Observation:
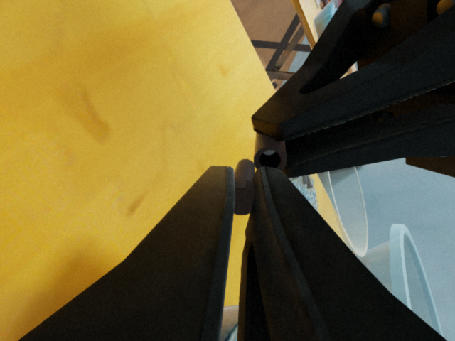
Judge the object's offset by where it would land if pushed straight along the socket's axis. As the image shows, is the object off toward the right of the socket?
No
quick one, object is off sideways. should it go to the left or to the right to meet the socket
to the right
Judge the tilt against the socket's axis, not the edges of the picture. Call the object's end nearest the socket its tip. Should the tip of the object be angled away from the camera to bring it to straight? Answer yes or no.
no
